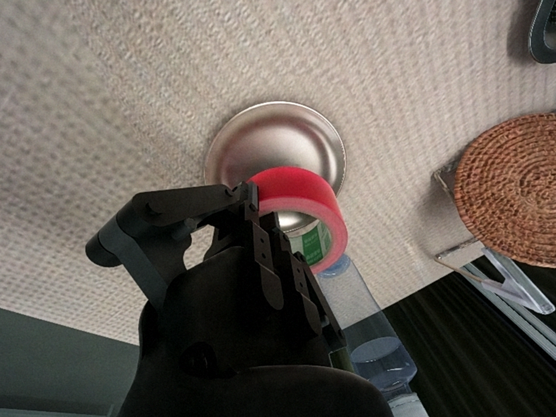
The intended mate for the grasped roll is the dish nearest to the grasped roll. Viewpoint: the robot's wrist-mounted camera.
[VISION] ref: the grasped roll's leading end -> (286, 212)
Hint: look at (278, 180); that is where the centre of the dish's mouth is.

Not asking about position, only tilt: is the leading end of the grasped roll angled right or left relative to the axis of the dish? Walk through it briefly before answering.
Leading end at (286, 212)
20 mm back along its center line: (286, 226)
If it were straight, that would be at (290, 224)
The difference has a component of 4.1 px left
At about 1.08 px/mm, that's 4.1 / 1.08 = 3.8 mm
Its back end leans asin(3.8 / 20) = 11° that way, so its leading end points right
So: right
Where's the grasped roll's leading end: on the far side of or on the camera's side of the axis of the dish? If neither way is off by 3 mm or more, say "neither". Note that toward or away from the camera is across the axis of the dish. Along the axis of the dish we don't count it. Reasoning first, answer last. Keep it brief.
Leading end at (286, 212), dish at (278, 180)
Gap along the axis ≈ 13.7 mm
Pushed straight in, it lands at (283, 205)
Its miss has a component of 24.7 px away from the camera
Scale that way ≈ 0.84 px/mm
Offset = 24.7 / 0.84 = 29.4 mm
So: far side
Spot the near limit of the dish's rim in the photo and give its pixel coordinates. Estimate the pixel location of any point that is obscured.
(253, 109)
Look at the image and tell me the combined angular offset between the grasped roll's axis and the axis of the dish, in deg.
11°
